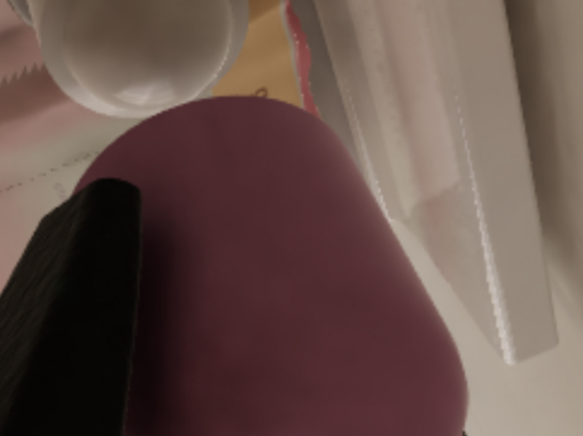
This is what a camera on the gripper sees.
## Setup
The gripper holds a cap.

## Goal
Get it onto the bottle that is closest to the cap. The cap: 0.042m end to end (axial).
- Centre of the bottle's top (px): x=163, y=70
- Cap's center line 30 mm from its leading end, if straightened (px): x=284, y=406
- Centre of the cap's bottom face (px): x=211, y=223
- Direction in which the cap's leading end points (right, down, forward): [-0.24, -0.62, 0.75]
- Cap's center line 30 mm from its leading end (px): x=285, y=404

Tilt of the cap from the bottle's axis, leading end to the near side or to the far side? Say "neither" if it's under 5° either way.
neither

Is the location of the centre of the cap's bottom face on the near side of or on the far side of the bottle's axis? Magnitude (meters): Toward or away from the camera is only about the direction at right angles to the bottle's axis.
Far side, 0.003 m

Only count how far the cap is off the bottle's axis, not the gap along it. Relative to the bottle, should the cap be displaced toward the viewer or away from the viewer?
Toward the viewer
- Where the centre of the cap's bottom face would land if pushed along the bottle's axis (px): x=160, y=93
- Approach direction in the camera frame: [-0.23, -0.63, 0.74]

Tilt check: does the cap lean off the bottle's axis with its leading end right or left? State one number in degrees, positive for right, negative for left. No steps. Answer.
0

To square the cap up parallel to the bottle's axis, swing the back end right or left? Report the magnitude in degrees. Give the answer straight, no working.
0°
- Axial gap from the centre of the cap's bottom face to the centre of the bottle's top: 0.029 m
